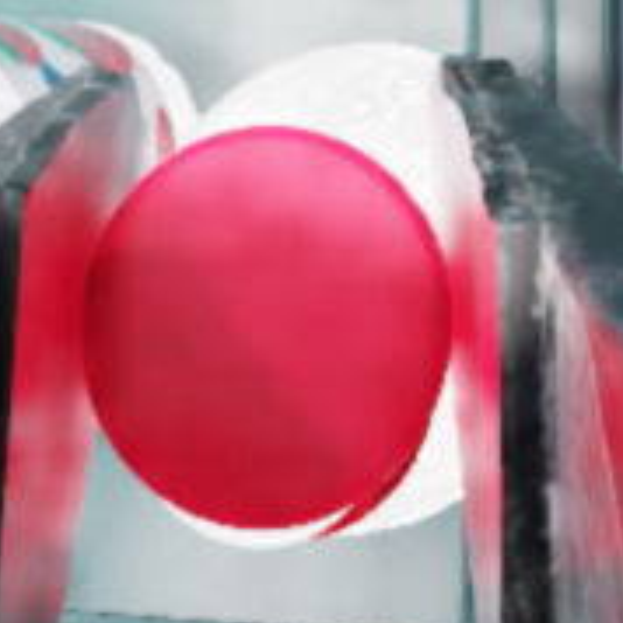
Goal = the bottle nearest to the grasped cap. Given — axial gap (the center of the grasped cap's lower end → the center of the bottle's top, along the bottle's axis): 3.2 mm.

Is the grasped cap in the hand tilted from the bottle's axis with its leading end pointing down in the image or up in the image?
Down

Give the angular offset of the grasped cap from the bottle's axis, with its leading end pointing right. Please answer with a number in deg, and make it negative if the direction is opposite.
-5

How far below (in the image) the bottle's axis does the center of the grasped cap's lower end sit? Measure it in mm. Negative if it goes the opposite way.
-8.7

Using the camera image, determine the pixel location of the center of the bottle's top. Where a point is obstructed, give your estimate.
(256, 402)

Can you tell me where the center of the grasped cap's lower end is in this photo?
(278, 308)

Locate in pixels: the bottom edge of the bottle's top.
(254, 551)

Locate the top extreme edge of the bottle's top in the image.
(258, 258)

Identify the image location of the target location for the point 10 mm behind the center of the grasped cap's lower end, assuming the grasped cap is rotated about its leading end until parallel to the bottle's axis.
(256, 329)

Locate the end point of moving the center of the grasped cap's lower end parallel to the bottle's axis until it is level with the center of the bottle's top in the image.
(284, 302)
